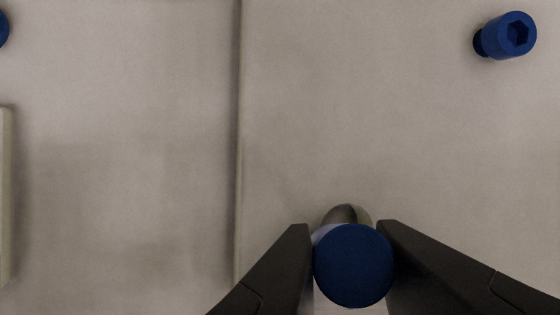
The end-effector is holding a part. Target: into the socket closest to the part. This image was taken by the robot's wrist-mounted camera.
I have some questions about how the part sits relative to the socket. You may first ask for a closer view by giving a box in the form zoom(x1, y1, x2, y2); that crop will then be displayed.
zoom(250, 75, 490, 315)
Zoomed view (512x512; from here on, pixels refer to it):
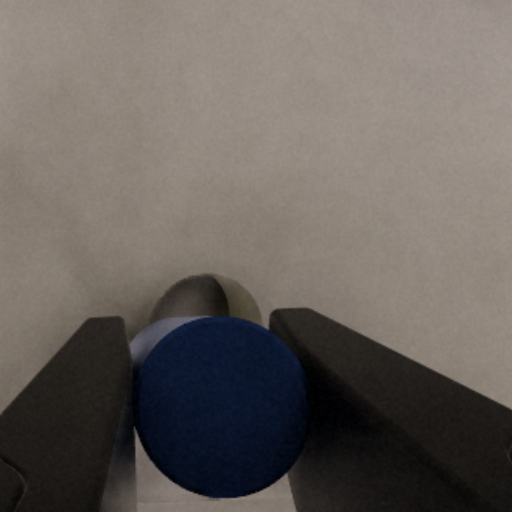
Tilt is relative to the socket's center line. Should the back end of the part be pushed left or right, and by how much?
Right, 13°
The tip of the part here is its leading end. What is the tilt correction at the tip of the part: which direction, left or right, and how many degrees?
Left, 13°
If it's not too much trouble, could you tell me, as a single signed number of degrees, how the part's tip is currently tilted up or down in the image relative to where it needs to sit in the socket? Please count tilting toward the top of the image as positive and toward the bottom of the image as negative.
-10°
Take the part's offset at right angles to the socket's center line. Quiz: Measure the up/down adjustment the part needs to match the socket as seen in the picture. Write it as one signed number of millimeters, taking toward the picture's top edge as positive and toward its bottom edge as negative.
+5.1 mm
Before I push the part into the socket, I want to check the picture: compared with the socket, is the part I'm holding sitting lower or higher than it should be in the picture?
lower
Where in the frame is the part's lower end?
[179, 376]
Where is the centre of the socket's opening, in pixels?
[206, 334]
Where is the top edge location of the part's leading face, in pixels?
[178, 317]
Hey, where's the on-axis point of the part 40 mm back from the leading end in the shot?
[212, 398]
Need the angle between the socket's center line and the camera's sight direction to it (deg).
22 degrees
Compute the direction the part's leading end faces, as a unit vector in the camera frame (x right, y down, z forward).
[0.03, 0.14, 0.99]
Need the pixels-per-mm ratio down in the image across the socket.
7.1
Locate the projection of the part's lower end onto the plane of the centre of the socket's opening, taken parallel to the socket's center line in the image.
[173, 372]
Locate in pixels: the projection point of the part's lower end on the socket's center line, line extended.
[211, 337]
